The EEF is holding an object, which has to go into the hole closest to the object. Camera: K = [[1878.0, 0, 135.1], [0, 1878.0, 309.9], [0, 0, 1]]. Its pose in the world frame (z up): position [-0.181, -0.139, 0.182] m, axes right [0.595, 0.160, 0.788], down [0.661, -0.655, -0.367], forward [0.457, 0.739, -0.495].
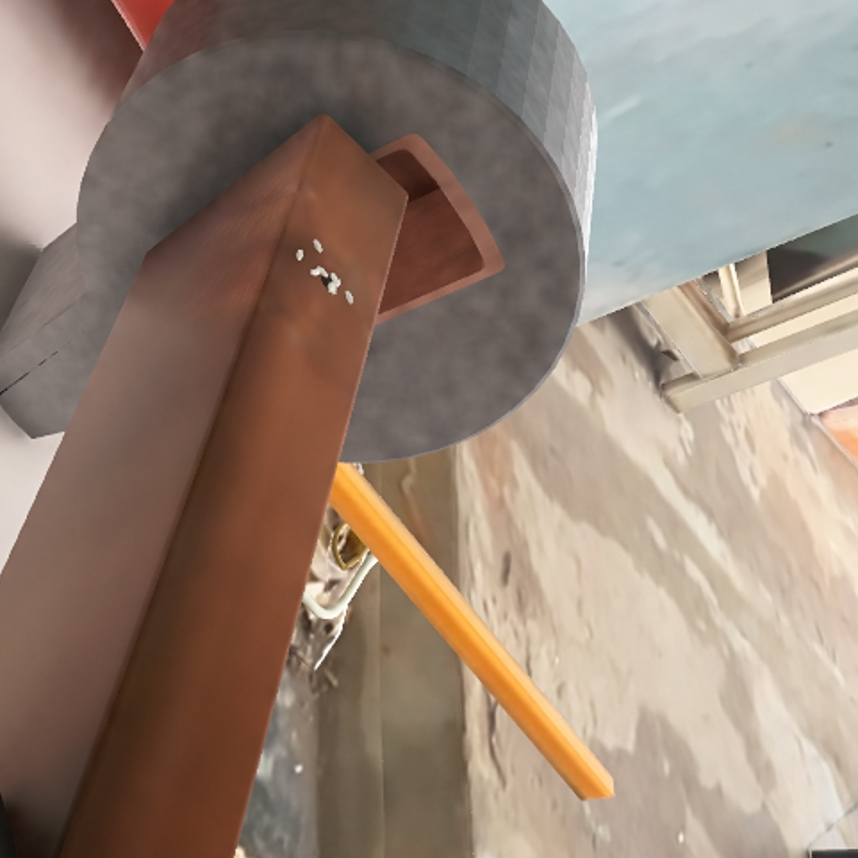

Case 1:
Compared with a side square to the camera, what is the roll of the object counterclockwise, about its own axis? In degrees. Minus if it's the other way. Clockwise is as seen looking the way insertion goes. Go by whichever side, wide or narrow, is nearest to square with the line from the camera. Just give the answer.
-27.9
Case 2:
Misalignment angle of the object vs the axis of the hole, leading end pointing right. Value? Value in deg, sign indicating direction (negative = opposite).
0.7
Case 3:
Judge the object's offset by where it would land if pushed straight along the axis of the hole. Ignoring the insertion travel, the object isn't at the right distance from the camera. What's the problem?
It's too close to the camera.
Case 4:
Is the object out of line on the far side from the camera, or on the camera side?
On the camera side, 5.2 mm.
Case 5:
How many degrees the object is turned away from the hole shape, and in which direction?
11.8° counterclockwise
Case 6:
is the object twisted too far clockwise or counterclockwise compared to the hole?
counterclockwise
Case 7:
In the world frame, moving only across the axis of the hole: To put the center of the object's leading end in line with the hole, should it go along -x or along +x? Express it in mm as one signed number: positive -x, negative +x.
-9.9
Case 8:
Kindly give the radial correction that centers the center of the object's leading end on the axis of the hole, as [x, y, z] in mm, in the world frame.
[9.9, -1.3, 2.2]
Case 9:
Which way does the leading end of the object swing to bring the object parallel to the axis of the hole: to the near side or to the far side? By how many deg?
0.6° to the far side
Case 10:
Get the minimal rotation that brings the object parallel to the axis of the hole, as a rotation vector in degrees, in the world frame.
[-1, 0, 0]
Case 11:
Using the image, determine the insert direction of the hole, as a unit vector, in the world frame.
[0.13, 0.99, 0.00]
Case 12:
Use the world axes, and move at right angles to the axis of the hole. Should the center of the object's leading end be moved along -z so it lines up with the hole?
no
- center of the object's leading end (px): (272, 227)
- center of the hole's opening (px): (322, 264)
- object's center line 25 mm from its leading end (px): (238, 322)
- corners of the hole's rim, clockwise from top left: (160, 263), (410, 143), (492, 265), (242, 373)
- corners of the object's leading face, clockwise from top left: (141, 255), (323, 110), (412, 197), (226, 333)
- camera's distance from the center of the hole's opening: 28.8 cm
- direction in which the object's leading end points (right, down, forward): [0.25, -0.57, 0.79]
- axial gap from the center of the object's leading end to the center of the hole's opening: 2.0 mm
